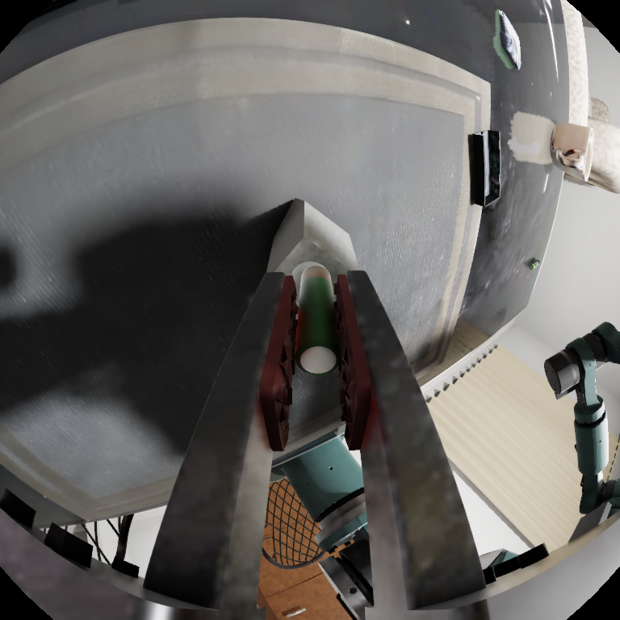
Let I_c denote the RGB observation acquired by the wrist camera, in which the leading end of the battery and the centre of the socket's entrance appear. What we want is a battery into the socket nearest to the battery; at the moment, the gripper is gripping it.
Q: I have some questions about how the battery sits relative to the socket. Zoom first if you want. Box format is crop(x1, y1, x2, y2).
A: crop(240, 190, 430, 380)
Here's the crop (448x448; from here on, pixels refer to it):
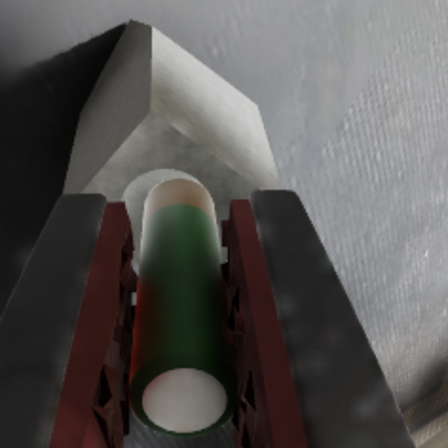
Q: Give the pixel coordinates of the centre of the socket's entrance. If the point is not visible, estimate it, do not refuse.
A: (165, 207)
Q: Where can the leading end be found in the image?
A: (178, 205)
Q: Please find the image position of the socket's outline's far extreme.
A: (166, 242)
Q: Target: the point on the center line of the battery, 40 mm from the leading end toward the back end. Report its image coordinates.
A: (183, 372)
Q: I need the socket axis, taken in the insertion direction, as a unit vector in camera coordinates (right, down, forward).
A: [-0.01, -0.66, 0.76]
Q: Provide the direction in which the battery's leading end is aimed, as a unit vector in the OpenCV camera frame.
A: [0.01, -0.50, 0.86]
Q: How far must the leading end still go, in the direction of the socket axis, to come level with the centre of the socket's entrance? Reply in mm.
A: 5.2 mm
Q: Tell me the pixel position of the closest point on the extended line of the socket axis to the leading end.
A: (165, 226)
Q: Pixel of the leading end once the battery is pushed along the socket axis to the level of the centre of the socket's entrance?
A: (178, 187)
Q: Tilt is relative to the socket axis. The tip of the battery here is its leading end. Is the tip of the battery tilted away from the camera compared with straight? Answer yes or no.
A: yes
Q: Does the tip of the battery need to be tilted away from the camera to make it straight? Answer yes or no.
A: no
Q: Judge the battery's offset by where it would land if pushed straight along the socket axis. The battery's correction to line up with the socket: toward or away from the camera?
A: Away
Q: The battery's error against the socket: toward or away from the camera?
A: Toward
